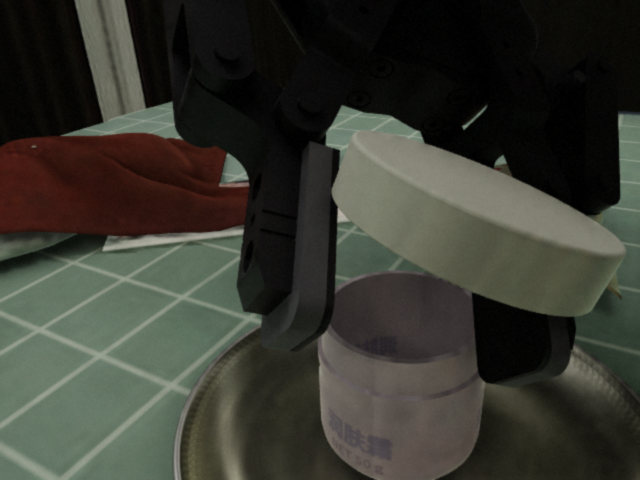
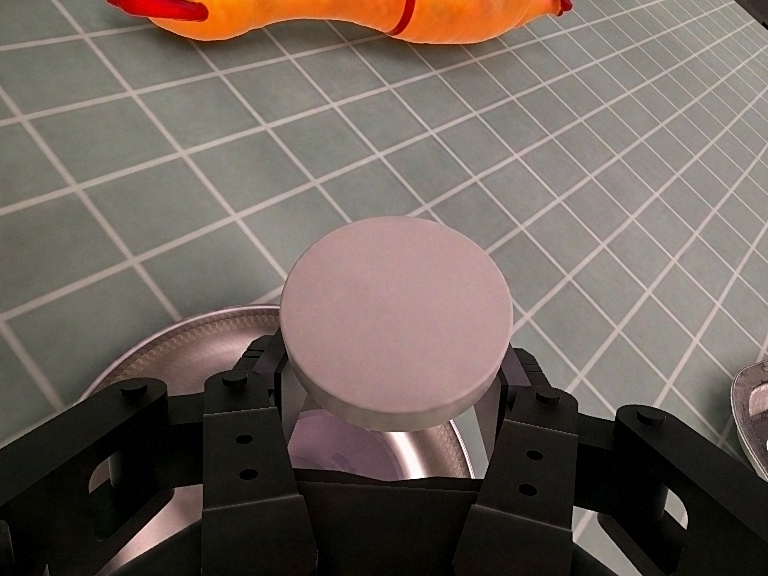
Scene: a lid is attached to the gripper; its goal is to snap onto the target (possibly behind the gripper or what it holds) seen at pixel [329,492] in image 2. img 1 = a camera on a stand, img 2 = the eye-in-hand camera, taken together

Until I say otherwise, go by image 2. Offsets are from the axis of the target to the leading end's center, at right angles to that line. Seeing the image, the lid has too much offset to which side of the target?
The right
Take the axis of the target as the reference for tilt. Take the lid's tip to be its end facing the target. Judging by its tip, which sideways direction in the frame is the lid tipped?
Right
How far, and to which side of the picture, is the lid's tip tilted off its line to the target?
23° to the right
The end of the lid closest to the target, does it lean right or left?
It leans right.
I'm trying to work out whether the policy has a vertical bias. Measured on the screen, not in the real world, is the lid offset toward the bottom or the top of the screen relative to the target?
Top
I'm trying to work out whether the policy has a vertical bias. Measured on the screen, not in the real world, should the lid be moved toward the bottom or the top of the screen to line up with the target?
Bottom
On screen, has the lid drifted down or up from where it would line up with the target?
Up
